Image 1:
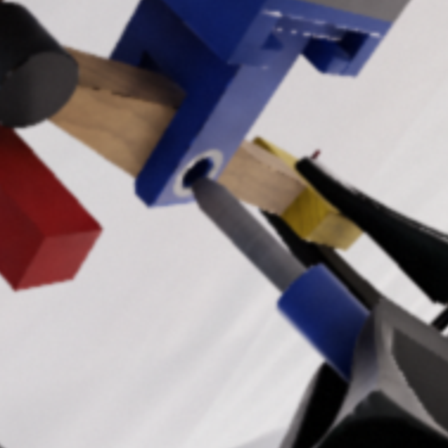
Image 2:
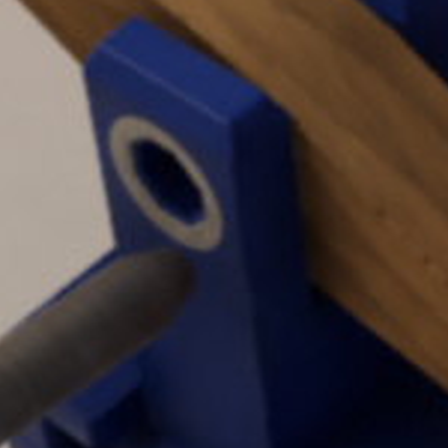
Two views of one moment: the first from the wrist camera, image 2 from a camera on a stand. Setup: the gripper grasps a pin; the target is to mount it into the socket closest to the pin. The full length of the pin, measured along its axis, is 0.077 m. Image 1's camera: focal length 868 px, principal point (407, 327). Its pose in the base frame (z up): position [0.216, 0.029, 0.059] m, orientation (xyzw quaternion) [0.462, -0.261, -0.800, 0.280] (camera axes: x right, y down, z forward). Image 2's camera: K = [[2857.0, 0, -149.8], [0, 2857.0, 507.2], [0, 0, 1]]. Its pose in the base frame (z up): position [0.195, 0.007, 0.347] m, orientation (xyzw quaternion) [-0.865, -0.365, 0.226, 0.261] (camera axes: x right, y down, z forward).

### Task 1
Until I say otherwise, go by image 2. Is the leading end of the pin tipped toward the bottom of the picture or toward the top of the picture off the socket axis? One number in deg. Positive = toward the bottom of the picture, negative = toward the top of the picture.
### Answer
4
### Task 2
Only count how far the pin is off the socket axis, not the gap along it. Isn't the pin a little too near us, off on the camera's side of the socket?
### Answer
Yes
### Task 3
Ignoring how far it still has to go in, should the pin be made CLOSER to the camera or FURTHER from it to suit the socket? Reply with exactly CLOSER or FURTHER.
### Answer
FURTHER
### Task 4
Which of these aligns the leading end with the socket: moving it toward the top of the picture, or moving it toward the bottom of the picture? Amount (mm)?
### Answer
7.0 mm up
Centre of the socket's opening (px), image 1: (198, 173)
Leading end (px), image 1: (197, 182)
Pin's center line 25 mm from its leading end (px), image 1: (270, 258)
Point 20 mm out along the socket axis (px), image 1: (253, 229)
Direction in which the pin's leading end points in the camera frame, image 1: [-0.70, -0.71, 0.09]
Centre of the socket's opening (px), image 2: (166, 183)
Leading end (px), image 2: (182, 266)
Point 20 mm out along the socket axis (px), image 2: (10, 308)
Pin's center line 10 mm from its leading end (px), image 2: (99, 324)
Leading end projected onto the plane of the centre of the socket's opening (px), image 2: (222, 233)
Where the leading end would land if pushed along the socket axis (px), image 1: (183, 167)
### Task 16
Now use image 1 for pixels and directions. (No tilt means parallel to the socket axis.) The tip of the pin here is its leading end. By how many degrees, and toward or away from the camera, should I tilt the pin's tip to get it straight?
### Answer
4 degrees, away from the camera.
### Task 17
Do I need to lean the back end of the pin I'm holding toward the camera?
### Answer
Yes.
